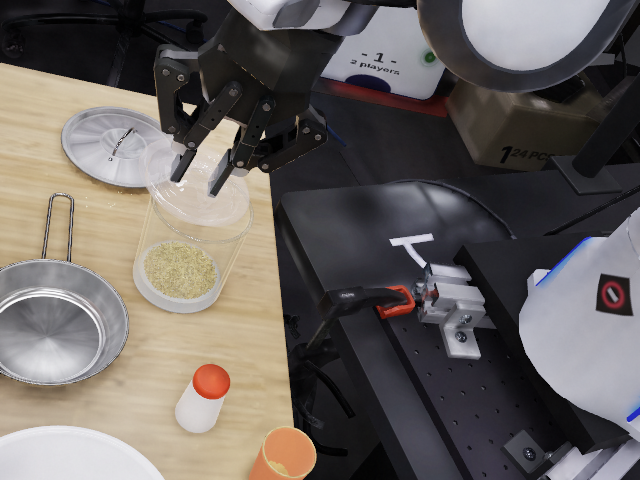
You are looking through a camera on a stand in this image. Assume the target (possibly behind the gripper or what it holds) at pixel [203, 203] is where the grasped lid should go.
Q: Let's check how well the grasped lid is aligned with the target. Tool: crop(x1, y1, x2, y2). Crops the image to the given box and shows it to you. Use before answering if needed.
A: crop(80, 90, 310, 320)
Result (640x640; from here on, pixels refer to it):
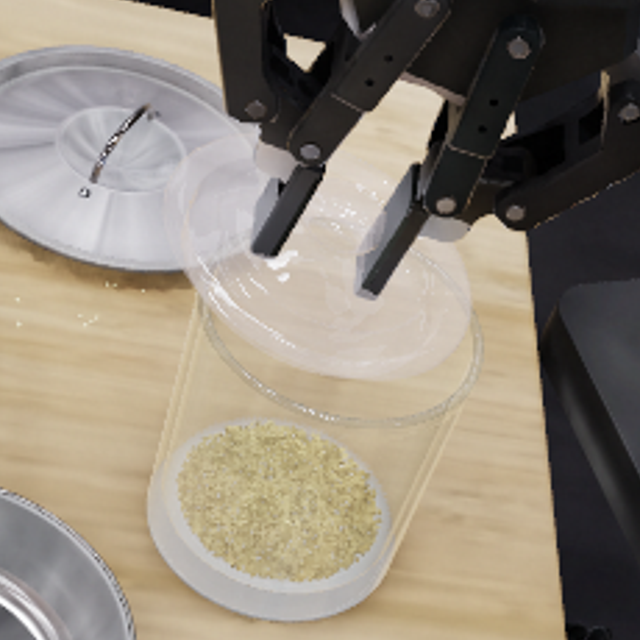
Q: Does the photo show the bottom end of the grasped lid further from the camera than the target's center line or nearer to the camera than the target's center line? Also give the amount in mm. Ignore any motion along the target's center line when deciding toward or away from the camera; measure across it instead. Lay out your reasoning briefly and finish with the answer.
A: Lower end at [306, 280], target at [344, 316]
Gap along the axis ≈ 17.8 mm
Pushed straight in, it lands at [292, 323]
Its miss has a component of 23.1 px nearer to the camera
Scale that way ≈ 2.31 px/mm
Offset = 23.1 / 2.31 = 10.0 mm
Answer: 10.0 mm nearer
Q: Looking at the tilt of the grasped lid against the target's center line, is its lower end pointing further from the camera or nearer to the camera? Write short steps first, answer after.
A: Lower end at [306, 280]
30 mm back along its center line: [348, 207]
If it were straight, that would be at [332, 203]
The difference has a component of 2.8 px further from the camera
At about 2.31 px/mm, that's 2.8 / 2.31 = 1.2 mm
Its top leans asin(1.2 / 30) = 2° that way, so its lower end points nearer to the camera
Answer: Nearer
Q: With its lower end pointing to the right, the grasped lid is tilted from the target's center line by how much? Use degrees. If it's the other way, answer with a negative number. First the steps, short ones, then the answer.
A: Lower end at [306, 280]
30 mm back along its center line: [348, 207]
If it were straight, that would be at [332, 203]
The difference has a component of 17.3 px to the right
At about 3.67 px/mm, that's 17.3 / 3.67 = 4.7 mm
Its top leans asin(4.7 / 30) = 9° that way, so its lower end points to the left
Answer: -9
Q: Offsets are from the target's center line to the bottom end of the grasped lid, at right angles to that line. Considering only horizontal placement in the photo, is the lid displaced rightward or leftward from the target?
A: It's displaced leftward.
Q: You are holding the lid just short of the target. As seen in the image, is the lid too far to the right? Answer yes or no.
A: No
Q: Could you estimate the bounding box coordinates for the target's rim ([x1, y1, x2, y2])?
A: [209, 222, 474, 418]
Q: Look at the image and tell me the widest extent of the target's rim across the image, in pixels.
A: 273
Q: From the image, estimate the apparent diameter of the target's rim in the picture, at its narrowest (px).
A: 181
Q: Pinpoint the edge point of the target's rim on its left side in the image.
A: [212, 271]
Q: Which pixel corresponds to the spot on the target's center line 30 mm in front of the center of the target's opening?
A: [370, 243]
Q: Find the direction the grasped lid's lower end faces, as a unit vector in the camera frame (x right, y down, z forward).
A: [-0.49, 0.63, 0.60]
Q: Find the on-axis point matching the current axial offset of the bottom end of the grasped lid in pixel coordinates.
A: [359, 274]
